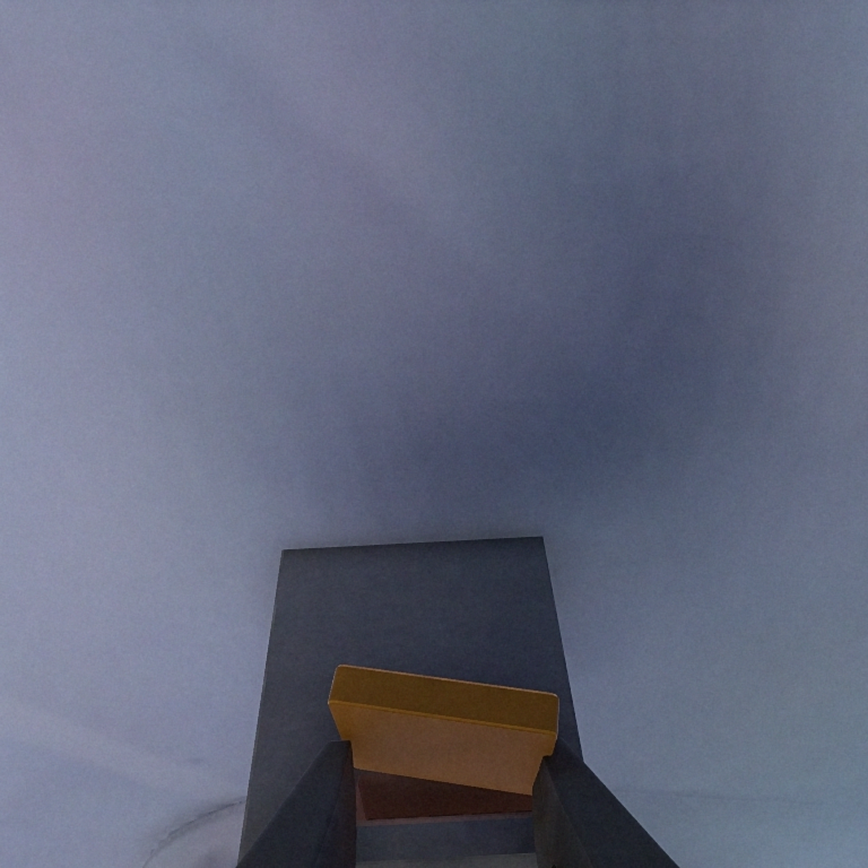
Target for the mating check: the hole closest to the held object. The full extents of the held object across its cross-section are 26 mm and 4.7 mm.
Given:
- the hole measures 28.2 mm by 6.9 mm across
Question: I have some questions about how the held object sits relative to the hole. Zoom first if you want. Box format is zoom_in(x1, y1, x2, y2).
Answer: zoom_in(300, 518, 650, 868)
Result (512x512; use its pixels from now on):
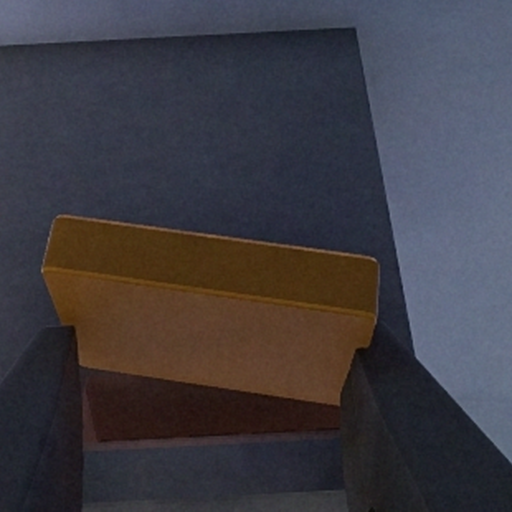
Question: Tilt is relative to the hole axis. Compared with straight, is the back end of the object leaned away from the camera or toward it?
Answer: Toward the camera
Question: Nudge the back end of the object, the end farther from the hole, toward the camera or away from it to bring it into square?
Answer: Away from it
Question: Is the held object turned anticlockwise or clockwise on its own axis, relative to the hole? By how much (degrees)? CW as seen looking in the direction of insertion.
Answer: 11.0 degrees clockwise
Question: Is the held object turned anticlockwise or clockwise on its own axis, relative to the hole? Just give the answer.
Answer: clockwise
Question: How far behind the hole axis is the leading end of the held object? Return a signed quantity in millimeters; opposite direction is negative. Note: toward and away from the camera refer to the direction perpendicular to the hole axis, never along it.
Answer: -2.4
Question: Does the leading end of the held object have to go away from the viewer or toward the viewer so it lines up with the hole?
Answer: away
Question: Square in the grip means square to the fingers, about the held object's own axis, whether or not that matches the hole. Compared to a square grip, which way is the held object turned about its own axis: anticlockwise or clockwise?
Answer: clockwise
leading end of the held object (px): (215, 361)
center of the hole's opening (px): (218, 401)
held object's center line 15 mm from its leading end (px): (212, 309)
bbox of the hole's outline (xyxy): [81, 362, 359, 443]
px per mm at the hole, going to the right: 9.6
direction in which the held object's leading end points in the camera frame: [0.03, 0.62, 0.79]
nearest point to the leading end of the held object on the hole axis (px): (214, 337)
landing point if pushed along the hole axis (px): (219, 425)
